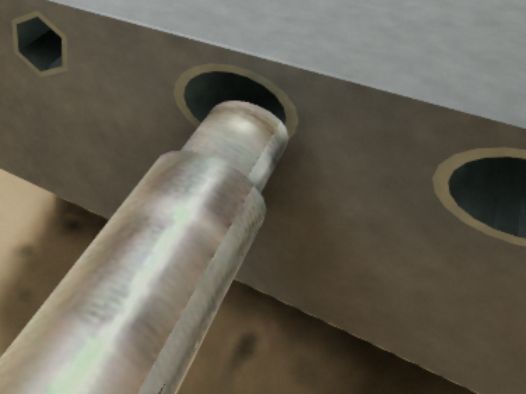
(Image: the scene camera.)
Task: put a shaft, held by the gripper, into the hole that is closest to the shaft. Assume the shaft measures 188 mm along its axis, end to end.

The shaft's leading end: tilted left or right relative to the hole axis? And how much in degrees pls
1° left

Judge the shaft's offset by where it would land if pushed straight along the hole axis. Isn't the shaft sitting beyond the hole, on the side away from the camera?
No

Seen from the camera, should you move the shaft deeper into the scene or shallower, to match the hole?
Deeper

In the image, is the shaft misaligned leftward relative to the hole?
No

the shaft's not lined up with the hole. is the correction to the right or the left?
to the left

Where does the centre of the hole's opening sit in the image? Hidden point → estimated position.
x=232, y=106

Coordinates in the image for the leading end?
x=248, y=126

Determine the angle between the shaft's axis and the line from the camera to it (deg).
39

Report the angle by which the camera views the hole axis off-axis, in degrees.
38

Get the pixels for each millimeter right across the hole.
6.3

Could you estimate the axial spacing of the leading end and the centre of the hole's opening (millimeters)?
5.0

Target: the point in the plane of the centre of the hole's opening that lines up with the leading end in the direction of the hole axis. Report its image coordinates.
x=259, y=110
